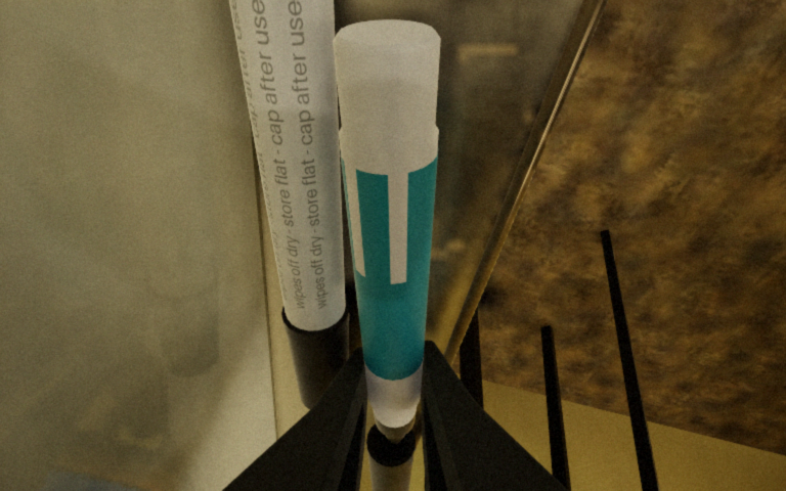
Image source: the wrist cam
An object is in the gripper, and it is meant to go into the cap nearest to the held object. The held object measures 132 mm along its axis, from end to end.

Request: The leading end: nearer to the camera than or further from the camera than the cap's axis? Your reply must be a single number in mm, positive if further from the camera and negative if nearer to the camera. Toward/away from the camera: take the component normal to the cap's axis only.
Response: -0.5

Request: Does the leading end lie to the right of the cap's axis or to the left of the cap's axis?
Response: Right

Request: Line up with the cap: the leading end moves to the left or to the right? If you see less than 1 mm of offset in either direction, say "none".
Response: Left

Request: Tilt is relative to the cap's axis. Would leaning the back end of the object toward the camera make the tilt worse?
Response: Yes

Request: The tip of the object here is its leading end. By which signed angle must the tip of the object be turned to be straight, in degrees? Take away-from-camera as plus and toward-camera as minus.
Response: -4.3°

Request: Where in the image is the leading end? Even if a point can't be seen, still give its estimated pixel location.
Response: [395, 440]

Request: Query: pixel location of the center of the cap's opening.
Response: [391, 440]

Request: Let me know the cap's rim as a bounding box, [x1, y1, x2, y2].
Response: [371, 421, 410, 461]

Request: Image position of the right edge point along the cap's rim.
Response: [411, 441]

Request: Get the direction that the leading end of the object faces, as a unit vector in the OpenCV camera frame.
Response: [0.01, 0.74, 0.67]

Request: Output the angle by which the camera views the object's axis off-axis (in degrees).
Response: 21.4

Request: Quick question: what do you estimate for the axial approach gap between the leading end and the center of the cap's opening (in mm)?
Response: 1.2

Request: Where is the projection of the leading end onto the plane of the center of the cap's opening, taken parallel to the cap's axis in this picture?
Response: [395, 442]

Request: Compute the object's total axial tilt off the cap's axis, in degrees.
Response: 4.4
